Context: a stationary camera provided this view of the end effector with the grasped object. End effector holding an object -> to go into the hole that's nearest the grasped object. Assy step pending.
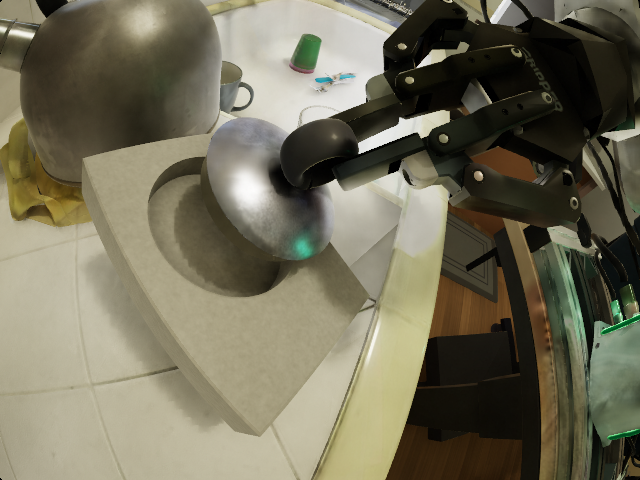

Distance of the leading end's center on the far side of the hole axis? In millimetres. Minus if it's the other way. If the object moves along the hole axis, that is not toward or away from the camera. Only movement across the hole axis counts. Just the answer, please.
+13.7
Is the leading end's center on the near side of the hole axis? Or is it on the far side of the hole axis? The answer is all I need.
far side
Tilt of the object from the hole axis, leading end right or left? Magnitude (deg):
left, 9°
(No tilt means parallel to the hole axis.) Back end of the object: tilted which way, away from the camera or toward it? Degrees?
Toward the camera, 3°
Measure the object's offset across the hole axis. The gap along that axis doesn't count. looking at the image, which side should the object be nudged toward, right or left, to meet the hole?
left
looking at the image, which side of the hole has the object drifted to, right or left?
right
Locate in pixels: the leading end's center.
(263, 194)
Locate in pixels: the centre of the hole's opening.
(228, 217)
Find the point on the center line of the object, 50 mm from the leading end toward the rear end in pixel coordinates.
(343, 136)
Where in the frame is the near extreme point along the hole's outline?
(183, 277)
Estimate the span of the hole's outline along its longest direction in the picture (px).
161 px
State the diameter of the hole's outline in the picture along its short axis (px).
125 px
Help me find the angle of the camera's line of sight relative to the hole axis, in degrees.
42°
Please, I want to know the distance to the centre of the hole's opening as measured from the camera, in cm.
13.4 cm
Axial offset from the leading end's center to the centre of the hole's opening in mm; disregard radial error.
13.6 mm
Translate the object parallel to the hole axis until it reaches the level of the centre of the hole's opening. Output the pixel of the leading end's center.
(250, 209)
